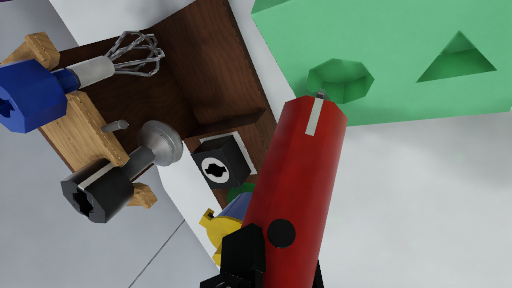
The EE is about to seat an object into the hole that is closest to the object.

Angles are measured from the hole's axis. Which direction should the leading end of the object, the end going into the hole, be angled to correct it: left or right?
left

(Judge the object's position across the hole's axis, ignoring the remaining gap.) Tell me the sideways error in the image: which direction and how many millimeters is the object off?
Left, 10 mm

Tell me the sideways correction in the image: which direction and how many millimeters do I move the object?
Right, 10 mm
